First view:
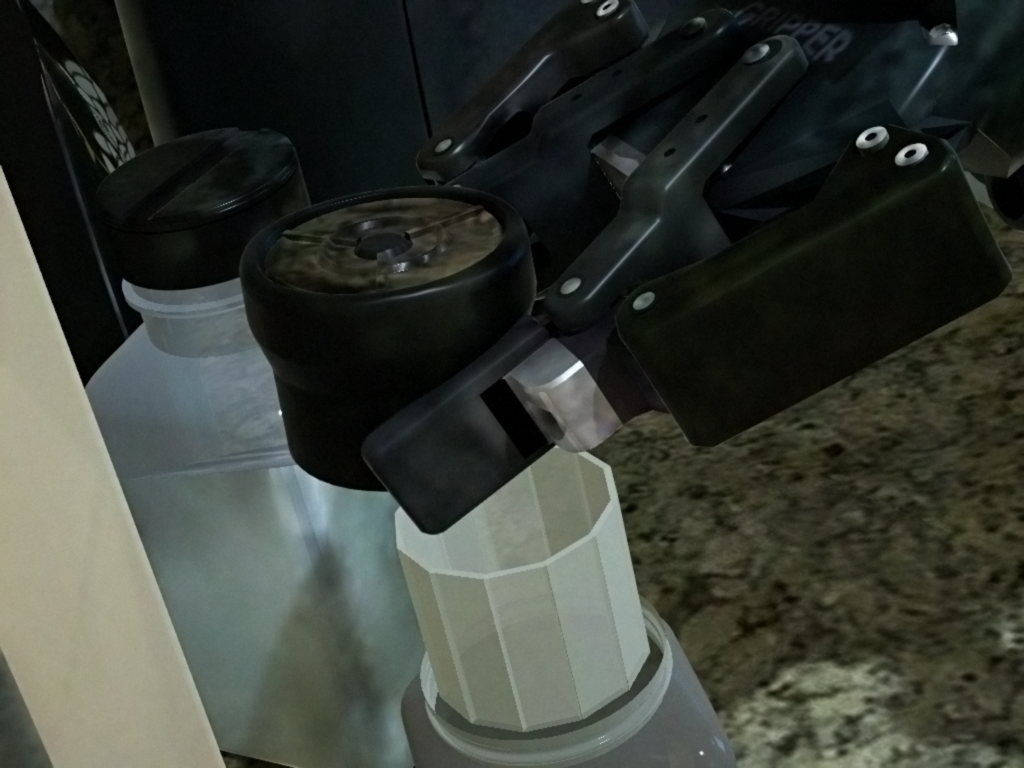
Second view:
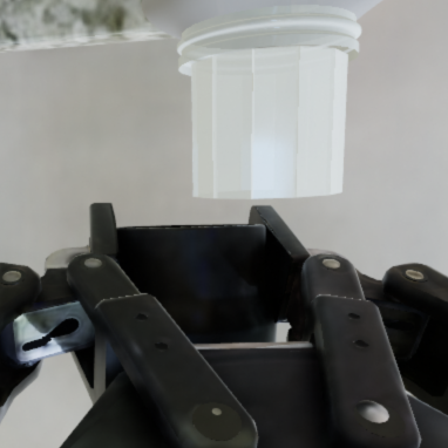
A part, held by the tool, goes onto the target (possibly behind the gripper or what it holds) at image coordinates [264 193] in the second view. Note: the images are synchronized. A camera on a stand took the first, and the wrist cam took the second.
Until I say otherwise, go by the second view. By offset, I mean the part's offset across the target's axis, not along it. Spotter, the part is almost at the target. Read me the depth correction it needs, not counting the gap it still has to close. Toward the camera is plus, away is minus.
+1.8 mm

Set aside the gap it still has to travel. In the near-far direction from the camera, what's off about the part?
It's too far from the camera.

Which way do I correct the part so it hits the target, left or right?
right

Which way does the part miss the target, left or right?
left

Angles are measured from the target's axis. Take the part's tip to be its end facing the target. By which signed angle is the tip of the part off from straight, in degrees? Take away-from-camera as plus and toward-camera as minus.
+6°

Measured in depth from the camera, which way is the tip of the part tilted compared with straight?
Away from the camera

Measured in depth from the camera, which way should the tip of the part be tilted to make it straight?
Toward the camera
